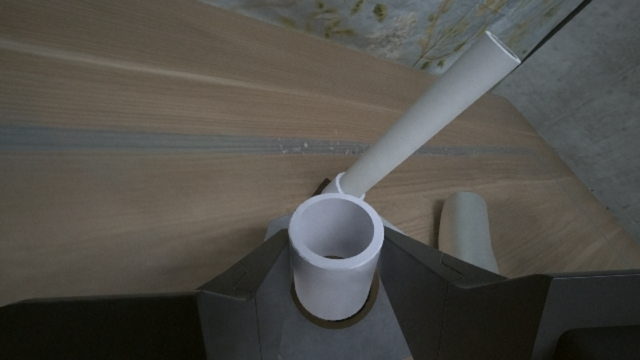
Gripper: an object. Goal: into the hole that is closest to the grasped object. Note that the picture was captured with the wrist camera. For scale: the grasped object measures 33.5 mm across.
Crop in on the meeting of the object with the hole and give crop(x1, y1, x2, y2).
crop(250, 150, 460, 360)
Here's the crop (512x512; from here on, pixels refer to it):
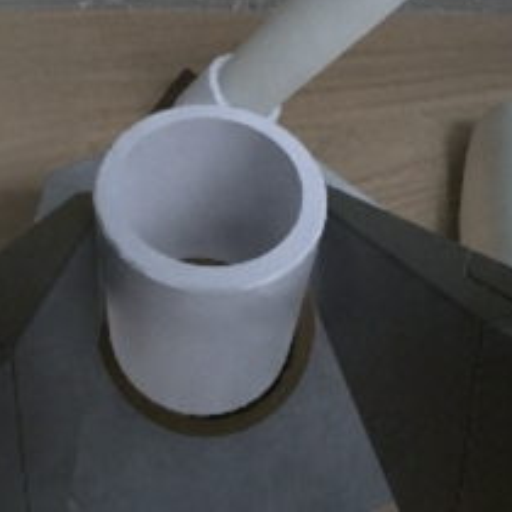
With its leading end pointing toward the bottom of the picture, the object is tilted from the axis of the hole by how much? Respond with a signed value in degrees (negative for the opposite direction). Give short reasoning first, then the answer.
Leading end at (199, 320)
30 mm back along its center line: (206, 227)
If it were straight, that would be at (184, 295)
The difference has a component of 70.9 px toward the top of the picture
At about 6.78 px/mm, that's 70.9 / 6.78 = 10.5 mm
Its back end leans asin(10.5 / 30) = 20° that way, so its leading end points toward the bottom of the picture
Answer: 20
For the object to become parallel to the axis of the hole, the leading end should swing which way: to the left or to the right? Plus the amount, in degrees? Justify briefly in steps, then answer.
Leading end at (199, 320)
30 mm back along its center line: (206, 227)
If it were straight, that would be at (184, 295)
The difference has a component of 22.5 px to the right
At about 6.62 px/mm, that's 22.5 / 6.62 = 3.4 mm
Its back end leans asin(3.4 / 30) = 7° that way, so its leading end points to the left
Answer: Right, 7°
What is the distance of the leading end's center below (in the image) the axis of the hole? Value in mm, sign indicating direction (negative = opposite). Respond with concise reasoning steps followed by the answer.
Leading end at (199, 320), hole at (203, 311)
Gap along the axis ≈ 8.3 mm
Pushed straight in, it lands at (203, 325)
Its miss has a component of 14.3 px toward the bottom of the picture
Scale that way ≈ 5.33 px/mm
Offset = 14.3 / 5.33 = 2.7 mm
Answer: 2.7
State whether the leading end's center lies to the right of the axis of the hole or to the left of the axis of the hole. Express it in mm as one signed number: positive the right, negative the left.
-0.1
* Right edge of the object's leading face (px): (289, 324)
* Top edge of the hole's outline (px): (201, 216)
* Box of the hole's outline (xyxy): [109, 216, 300, 419]
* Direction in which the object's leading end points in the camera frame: [0.00, 0.74, 0.67]
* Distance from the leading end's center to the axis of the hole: 2.7 mm
